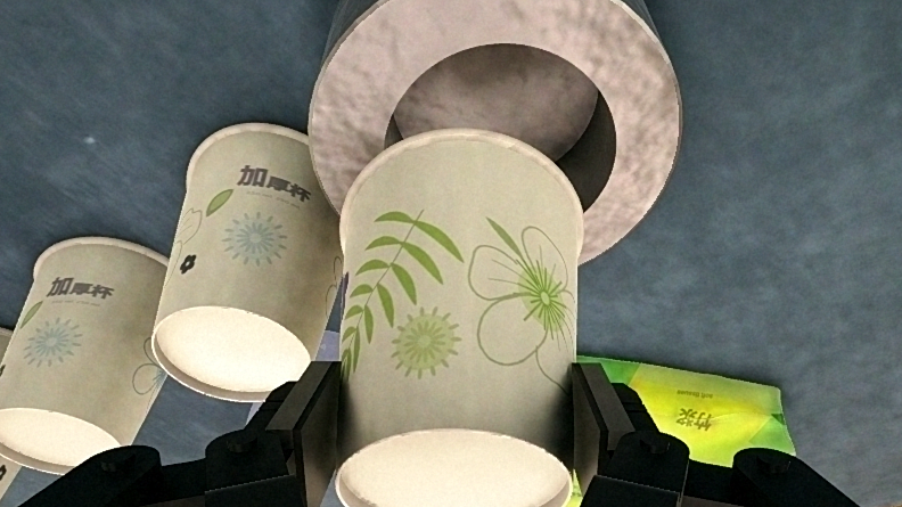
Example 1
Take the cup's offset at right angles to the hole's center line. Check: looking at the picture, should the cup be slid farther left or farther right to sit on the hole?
Farther right
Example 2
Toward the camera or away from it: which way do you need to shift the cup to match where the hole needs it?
Toward
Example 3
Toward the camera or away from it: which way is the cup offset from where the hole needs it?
Away
